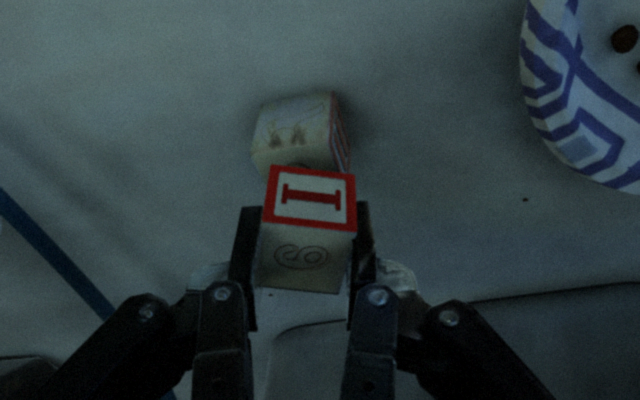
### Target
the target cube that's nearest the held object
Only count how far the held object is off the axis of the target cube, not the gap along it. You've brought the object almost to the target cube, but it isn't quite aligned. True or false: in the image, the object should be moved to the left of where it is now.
True
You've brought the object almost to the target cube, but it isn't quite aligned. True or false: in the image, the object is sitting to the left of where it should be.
False
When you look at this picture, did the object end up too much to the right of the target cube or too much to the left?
right
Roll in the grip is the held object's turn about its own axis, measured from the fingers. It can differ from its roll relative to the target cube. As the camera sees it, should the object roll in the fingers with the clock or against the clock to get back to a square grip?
against the clock
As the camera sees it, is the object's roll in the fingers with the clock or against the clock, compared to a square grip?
with the clock
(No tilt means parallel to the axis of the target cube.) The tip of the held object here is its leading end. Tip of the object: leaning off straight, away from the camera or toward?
Away
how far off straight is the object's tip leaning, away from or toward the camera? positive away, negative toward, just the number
+6°
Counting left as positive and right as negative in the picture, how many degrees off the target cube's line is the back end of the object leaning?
-3°
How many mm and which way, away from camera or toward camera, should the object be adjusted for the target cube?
0.9 mm toward the camera.
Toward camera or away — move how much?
0.9 mm toward the camera.
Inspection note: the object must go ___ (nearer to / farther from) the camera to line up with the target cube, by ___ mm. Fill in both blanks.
Nearer to, 0.9 mm
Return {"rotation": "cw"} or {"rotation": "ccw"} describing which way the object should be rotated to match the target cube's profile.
{"rotation": "ccw"}
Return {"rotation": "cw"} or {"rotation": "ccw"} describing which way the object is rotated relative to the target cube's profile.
{"rotation": "cw"}
